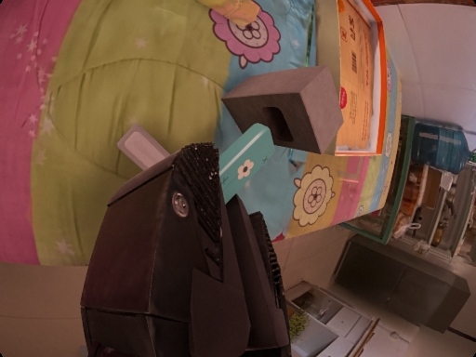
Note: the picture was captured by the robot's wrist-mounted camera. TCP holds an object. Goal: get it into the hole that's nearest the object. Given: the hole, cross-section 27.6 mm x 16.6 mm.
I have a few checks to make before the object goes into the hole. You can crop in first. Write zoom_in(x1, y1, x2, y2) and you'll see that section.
zoom_in(210, 70, 320, 180)
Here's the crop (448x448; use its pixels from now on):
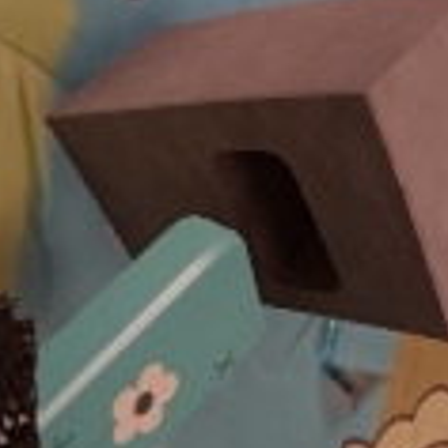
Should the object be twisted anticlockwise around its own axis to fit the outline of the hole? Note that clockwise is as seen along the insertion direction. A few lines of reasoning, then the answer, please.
Across its leading end, its midline runs from [206, 258] to [260, 282]
Matched to the hole, that would run from [209, 266] to [257, 275]
So it's rolled about 16° clockwise
Answer: Yes
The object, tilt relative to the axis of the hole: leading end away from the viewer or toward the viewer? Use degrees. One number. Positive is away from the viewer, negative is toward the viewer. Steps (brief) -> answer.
If it were straight, the object would be seen about 60° from end-on
It's seen about 62° from end-on
Its back end leans 62 - 60 = 2° away from the viewer, so its leading end points toward the viewer
Answer: -2
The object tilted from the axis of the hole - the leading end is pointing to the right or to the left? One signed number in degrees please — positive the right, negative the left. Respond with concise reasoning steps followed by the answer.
Leading end at [232, 270]
30 mm back along its center line: [95, 405]
If it were straight, that would be at [101, 408]
The difference has a component of 6.0 px to the left
At about 7.23 px/mm, that's 6.0 / 7.23 = 0.8 mm
Its back end leans asin(0.8 / 30) = 2° that way, so its leading end points to the right
Answer: +2
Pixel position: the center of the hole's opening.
[276, 223]
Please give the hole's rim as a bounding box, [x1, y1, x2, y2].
[203, 150, 347, 296]
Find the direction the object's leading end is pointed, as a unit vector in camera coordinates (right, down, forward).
[0.68, -0.70, 0.23]
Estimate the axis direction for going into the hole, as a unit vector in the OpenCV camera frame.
[0.65, -0.71, 0.27]
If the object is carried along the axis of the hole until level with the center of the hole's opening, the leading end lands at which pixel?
[276, 224]
